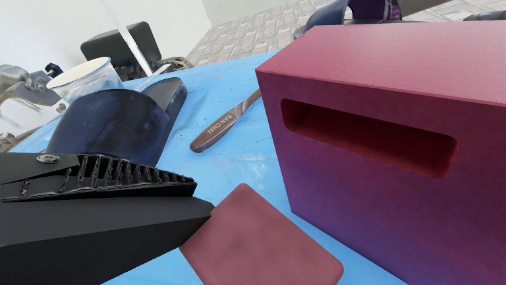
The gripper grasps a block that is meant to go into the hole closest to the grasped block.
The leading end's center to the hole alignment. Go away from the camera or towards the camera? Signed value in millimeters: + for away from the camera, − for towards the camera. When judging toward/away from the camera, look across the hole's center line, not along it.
-31.5
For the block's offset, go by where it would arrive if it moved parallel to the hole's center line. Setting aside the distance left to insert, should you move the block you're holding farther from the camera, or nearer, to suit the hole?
Nearer
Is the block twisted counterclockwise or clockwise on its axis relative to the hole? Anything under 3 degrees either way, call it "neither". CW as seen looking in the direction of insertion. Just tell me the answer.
Clockwise
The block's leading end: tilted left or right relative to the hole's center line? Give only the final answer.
Right
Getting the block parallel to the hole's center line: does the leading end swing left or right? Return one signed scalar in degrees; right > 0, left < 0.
-3
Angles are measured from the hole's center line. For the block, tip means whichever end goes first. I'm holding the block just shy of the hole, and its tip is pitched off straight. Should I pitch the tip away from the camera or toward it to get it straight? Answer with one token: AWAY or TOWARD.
AWAY
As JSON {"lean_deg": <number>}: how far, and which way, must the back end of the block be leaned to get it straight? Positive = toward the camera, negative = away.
{"lean_deg": 4}
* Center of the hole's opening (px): (347, 132)
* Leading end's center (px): (287, 220)
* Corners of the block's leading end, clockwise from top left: (242, 179), (347, 265), (342, 271), (247, 190)
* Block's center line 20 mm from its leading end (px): (253, 259)
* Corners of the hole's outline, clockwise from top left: (278, 96), (464, 138), (442, 182), (285, 129)
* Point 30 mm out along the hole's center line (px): (299, 194)
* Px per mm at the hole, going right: 3.0
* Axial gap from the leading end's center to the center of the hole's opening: 28.5 mm
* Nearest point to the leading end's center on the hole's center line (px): (302, 190)
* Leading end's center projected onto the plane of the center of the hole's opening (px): (322, 173)
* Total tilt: 5 degrees
